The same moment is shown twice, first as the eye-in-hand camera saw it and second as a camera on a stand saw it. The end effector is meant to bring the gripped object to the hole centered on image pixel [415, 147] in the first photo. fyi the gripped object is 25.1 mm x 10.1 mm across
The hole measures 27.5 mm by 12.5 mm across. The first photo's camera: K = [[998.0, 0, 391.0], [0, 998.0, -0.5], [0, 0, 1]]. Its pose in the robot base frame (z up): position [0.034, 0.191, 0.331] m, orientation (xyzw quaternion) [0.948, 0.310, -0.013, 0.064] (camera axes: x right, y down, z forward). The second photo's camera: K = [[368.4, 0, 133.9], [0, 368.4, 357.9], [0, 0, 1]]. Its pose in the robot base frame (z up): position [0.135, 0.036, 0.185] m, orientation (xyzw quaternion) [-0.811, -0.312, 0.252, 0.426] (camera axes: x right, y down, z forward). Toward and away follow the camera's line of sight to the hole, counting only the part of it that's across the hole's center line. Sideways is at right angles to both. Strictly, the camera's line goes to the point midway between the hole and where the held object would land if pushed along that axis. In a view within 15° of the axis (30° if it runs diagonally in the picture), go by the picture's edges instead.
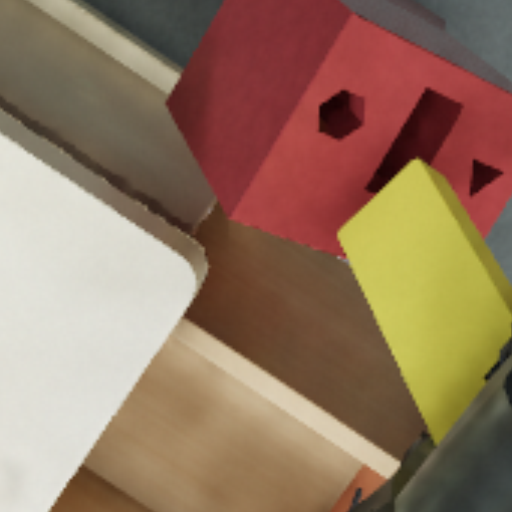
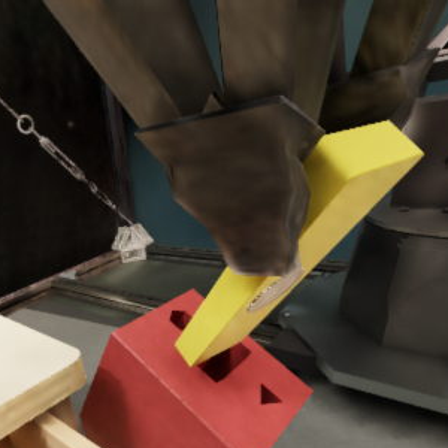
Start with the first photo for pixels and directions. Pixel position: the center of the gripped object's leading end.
(389, 201)
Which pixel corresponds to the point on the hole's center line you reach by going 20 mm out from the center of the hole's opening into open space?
(457, 189)
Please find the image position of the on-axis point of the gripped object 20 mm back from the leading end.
(425, 269)
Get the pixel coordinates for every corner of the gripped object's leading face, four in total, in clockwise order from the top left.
(335, 231), (417, 155), (442, 172), (362, 246)
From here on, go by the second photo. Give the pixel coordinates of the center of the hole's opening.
(223, 356)
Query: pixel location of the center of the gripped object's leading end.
(208, 344)
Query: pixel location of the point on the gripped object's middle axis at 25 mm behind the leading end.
(241, 303)
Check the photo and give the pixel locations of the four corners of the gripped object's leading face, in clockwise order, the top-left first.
(173, 346), (225, 321), (241, 341), (188, 369)
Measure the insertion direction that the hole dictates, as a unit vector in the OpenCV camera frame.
[-0.30, 0.61, 0.73]
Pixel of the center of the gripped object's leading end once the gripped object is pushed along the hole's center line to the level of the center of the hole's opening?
(197, 359)
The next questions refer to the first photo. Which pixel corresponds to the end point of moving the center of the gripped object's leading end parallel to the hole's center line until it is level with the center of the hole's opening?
(372, 181)
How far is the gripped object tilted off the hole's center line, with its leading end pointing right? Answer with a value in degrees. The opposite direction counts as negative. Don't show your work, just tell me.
9
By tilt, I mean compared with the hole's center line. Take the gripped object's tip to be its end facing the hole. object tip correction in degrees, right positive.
-9
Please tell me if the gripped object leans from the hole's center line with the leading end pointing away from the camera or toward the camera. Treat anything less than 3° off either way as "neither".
Toward
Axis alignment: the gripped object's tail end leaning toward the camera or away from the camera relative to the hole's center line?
Away
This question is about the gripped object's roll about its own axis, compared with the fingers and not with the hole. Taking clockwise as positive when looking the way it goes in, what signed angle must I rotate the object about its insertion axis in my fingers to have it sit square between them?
-11°
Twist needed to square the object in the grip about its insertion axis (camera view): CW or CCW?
CCW
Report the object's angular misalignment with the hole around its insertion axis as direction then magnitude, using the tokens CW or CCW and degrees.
CW 10
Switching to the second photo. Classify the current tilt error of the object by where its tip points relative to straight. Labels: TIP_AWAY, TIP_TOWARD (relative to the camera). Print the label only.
TIP_AWAY
